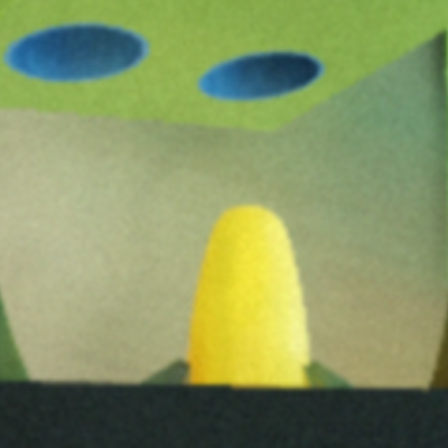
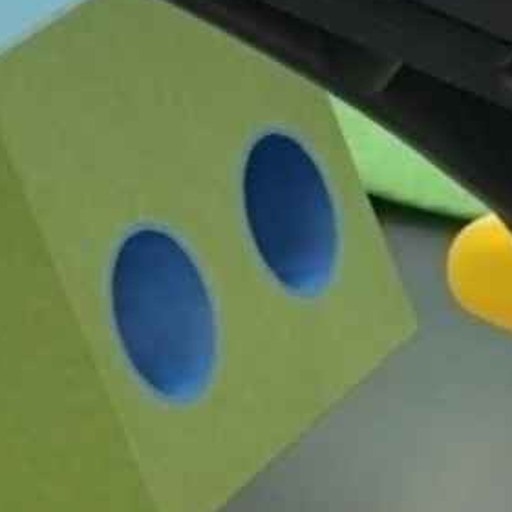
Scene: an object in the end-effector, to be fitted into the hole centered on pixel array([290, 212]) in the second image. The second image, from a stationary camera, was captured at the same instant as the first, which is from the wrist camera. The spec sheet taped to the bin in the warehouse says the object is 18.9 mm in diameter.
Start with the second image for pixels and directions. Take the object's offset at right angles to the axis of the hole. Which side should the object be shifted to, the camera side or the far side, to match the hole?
The camera side, 5.4 mm.
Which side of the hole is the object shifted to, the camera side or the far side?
The far side, 5.4 mm.
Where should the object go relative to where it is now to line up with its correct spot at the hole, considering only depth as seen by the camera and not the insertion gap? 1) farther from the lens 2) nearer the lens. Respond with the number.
2
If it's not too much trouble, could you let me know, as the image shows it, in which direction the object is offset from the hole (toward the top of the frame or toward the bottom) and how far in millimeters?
Toward the bottom of the frame, 11.0 mm
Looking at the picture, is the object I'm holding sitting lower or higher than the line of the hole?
lower
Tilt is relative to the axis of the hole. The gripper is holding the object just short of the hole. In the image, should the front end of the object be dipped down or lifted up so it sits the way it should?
down
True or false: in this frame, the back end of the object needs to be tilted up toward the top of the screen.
True
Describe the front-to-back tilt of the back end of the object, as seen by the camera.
Leaning away from the camera
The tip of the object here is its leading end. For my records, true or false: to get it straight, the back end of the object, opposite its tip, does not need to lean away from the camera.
True
